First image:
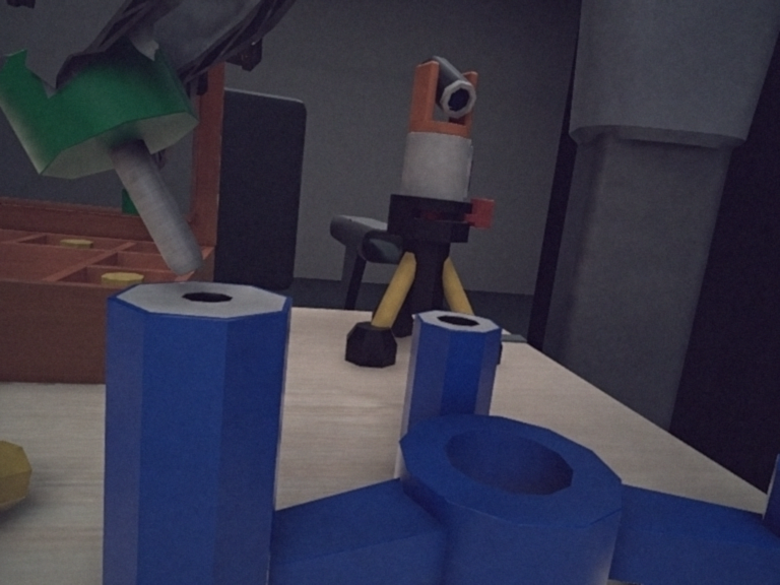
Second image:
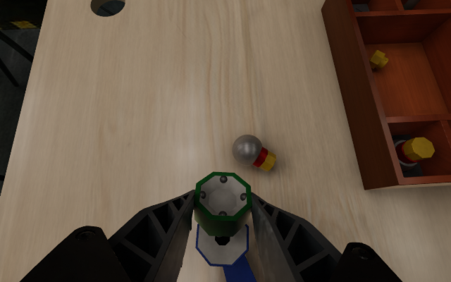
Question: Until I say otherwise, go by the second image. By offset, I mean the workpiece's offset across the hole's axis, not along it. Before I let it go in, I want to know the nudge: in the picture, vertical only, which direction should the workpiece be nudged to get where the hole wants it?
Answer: Down
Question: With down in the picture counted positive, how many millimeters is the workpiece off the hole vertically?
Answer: -3 mm
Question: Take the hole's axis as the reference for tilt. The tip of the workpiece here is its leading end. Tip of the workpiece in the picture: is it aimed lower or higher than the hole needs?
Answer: lower
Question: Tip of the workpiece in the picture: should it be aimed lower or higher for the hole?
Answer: higher
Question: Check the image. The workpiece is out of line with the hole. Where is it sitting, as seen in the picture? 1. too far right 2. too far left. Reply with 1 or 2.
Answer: 2
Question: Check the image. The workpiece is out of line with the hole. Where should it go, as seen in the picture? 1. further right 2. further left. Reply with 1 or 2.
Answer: 1
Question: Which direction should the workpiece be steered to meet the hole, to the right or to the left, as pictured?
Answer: It should be steered to the right.
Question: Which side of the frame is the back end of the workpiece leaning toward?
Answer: Right
